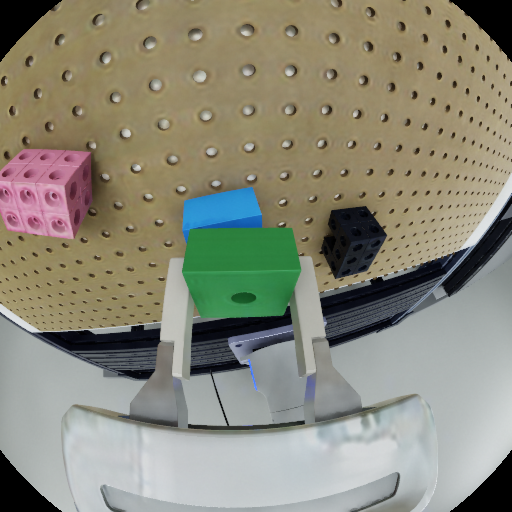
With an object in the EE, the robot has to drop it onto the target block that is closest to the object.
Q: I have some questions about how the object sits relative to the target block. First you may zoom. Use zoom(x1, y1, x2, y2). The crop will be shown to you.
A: zoom(140, 180, 370, 410)
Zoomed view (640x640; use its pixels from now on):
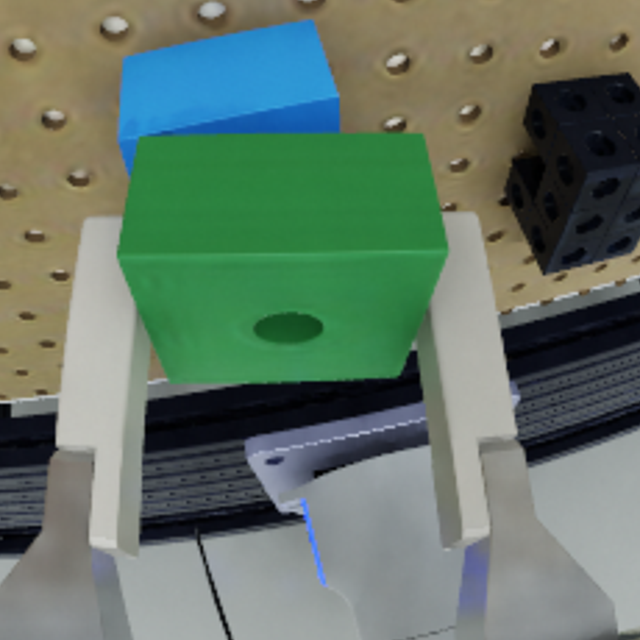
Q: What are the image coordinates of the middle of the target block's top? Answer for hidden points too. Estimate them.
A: (239, 206)
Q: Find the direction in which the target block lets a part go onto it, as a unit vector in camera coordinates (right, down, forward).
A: [-0.20, -0.77, 0.61]
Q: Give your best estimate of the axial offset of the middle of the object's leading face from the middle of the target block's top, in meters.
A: 0.0085 m
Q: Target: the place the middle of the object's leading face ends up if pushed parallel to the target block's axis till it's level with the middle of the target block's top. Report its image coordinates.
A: (276, 193)
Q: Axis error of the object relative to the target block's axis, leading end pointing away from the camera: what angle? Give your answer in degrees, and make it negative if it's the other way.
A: -0.2
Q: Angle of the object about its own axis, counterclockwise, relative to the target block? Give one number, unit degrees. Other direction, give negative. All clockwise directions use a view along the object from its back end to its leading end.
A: -5.5
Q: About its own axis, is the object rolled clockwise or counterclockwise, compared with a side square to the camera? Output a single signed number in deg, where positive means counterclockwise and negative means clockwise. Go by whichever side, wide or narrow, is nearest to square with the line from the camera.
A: -0.2
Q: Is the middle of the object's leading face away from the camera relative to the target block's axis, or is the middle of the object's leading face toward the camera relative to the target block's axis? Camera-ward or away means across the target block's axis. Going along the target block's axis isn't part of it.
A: toward
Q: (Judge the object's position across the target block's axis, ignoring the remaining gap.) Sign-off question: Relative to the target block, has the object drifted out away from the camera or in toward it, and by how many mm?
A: In toward the camera, 2.5 mm
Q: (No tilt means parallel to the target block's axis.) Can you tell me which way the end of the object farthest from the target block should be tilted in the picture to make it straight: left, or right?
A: Right
